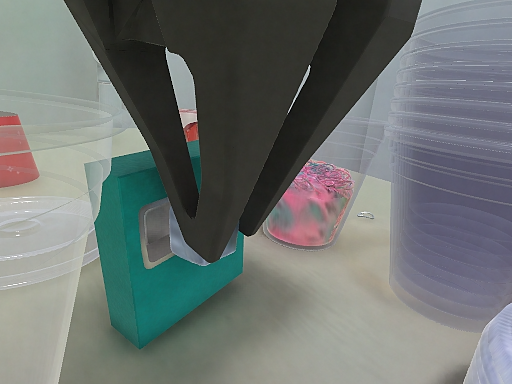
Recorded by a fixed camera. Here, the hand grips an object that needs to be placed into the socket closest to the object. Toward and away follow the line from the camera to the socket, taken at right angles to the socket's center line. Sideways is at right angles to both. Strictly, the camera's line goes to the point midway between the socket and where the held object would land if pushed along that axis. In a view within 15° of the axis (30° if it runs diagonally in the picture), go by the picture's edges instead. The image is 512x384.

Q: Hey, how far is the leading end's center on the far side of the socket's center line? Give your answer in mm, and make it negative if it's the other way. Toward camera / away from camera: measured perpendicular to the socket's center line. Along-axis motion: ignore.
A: 4.0
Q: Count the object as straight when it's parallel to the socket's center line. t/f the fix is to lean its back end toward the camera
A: false
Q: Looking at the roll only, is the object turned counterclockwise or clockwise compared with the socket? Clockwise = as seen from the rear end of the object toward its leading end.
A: clockwise
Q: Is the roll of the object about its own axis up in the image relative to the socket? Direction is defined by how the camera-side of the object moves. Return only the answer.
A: yes
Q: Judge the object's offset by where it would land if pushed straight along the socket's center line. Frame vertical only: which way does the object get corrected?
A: Toward the bottom
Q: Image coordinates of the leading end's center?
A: x=187, y=222
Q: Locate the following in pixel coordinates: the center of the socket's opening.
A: x=170, y=227
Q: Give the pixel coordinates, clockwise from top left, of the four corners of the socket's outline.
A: x=142, y=211, x=191, y=193, x=193, y=241, x=148, y=265
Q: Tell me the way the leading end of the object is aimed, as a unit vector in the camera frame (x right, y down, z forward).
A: [-0.79, -0.21, 0.58]
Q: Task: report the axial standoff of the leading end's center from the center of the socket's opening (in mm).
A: 2.6
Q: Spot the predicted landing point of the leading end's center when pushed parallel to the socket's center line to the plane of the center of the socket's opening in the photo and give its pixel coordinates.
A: x=182, y=220
